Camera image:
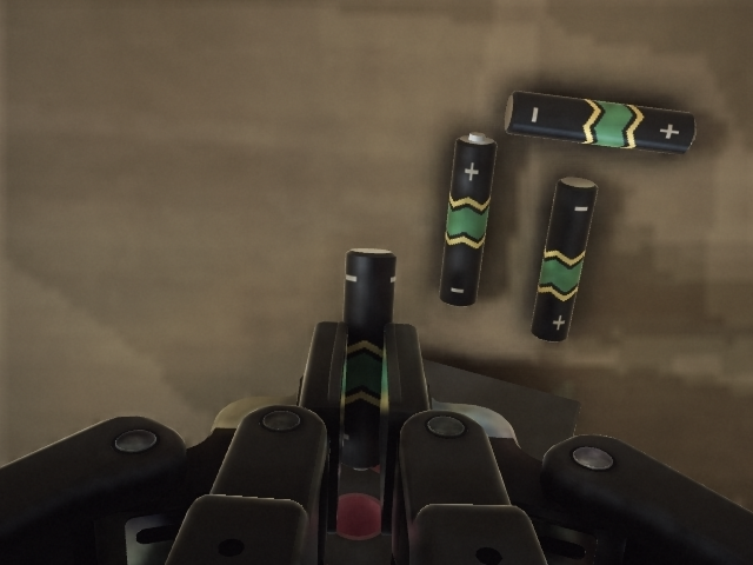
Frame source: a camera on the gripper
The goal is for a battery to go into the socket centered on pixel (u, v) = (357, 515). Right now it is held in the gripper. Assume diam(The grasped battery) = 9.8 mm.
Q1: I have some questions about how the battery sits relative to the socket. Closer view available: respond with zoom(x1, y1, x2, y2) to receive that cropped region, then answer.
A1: zoom(270, 275, 560, 565)
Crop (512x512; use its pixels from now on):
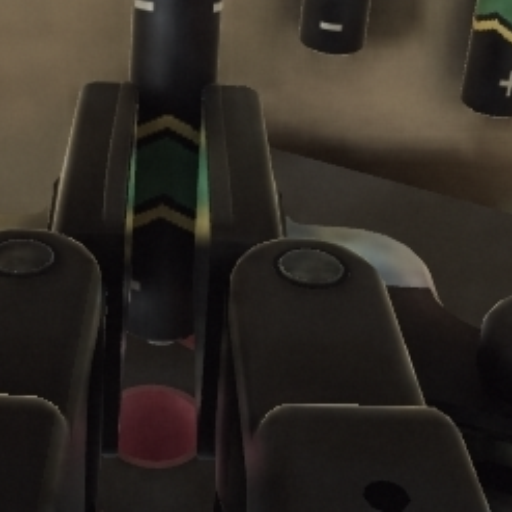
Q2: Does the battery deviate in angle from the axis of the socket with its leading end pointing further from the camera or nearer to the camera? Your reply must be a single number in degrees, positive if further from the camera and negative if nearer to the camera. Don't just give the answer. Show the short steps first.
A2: If it were straight, the battery would be seen about 49° from end-on
It's seen about 67° from end-on
Its tail end leans 67 - 49 = 18° further from the camera, so its leading end points nearer to the camera
Final answer: -18
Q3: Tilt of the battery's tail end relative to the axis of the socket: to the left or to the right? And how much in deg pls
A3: Left, 1°
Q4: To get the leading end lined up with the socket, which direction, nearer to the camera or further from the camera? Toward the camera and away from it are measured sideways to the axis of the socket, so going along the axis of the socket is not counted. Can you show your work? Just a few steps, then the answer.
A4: Leading end at (160, 338), socket at (154, 424)
Gap along the axis ≈ 5.9 mm
Pushed straight in, it lands at (156, 378)
Its miss has a component of 45.8 px further from the camera
Scale that way ≈ 6.36 px/mm
Offset = 45.8 / 6.36 = 7.2 mm
Final answer: Nearer
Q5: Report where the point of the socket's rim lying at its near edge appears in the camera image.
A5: (151, 461)
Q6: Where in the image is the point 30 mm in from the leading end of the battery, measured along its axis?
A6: (173, 78)
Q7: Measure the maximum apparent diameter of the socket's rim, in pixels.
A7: 96 px
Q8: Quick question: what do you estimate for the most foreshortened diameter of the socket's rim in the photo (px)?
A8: 70 px
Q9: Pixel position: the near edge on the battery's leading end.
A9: (158, 354)
